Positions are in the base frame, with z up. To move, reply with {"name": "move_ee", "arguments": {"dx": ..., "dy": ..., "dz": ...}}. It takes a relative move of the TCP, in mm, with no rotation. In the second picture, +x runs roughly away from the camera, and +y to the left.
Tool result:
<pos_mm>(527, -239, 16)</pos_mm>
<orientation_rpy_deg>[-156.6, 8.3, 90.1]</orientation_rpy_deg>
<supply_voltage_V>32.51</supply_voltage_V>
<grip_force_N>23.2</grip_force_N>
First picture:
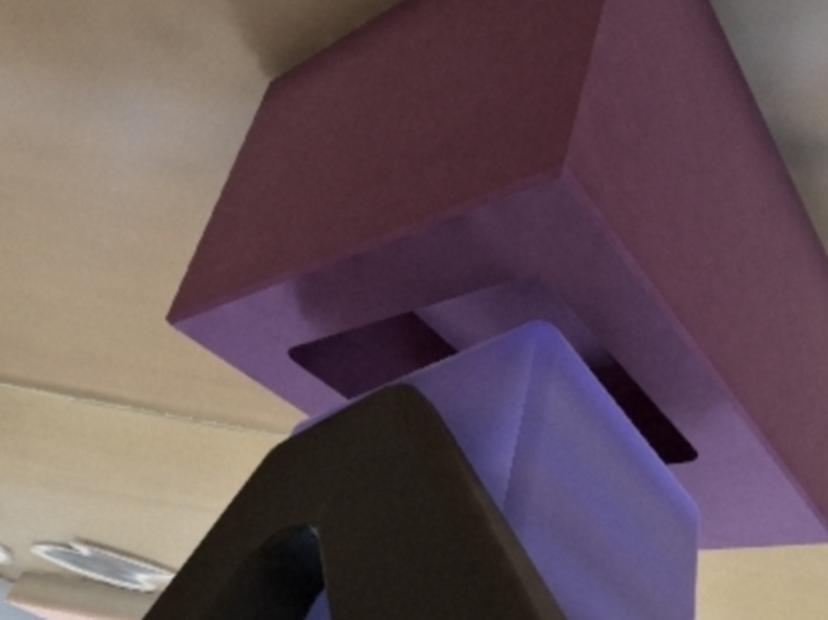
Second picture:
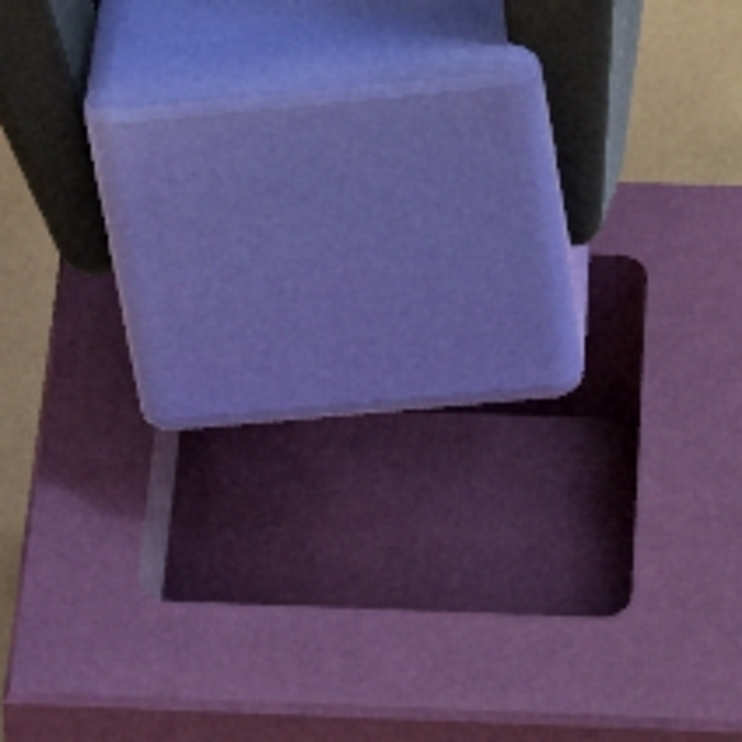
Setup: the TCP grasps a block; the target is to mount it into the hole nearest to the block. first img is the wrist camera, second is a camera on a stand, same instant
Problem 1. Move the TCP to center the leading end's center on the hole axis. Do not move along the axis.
{"name": "move_ee", "arguments": {"dx": -4, "dy": -2, "dz": 0}}

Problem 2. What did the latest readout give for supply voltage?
32.51 V
